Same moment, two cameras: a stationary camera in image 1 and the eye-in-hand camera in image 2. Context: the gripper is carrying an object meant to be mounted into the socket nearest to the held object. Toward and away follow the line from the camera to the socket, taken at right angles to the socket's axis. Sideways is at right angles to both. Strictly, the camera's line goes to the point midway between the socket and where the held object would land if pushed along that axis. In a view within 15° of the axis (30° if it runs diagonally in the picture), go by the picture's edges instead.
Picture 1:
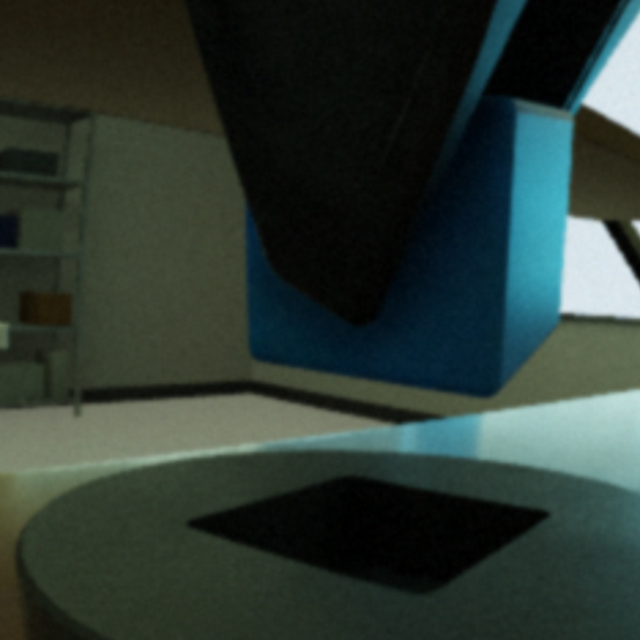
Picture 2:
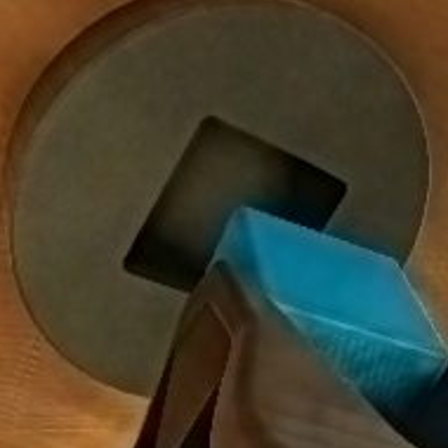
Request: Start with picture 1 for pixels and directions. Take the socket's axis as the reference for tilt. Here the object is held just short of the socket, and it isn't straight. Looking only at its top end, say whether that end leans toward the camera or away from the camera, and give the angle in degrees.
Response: Toward the camera, 13°
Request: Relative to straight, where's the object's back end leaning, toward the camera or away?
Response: It's leaning toward the camera.
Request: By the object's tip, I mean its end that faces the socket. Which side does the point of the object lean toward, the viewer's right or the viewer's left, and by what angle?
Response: The viewer's right, 2°
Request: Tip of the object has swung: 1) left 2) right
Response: 2
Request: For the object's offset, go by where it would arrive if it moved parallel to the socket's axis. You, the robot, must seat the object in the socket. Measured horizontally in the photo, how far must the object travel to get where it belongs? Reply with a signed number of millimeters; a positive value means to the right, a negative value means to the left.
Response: -3.8 mm
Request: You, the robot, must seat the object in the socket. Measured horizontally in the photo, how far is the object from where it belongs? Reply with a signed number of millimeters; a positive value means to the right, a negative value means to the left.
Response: +3.8 mm
